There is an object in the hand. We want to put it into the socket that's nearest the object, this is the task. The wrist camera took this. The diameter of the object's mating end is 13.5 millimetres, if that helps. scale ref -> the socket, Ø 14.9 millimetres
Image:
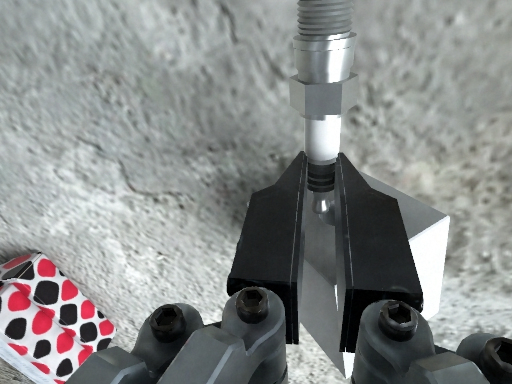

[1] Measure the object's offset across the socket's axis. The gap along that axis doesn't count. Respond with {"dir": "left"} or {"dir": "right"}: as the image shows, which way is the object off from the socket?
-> {"dir": "left"}
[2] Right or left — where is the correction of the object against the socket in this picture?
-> Right
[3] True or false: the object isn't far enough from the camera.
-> True
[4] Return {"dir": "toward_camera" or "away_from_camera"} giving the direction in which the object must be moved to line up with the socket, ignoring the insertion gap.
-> {"dir": "away_from_camera"}
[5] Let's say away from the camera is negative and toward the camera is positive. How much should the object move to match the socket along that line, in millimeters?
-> -3.0 mm
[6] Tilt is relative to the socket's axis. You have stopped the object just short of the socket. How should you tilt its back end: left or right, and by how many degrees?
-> Left, 7°
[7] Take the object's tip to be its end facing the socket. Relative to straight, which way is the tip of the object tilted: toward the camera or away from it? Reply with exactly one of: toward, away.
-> toward
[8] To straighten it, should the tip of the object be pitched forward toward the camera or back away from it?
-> The tip should be pitched back away from the camera.
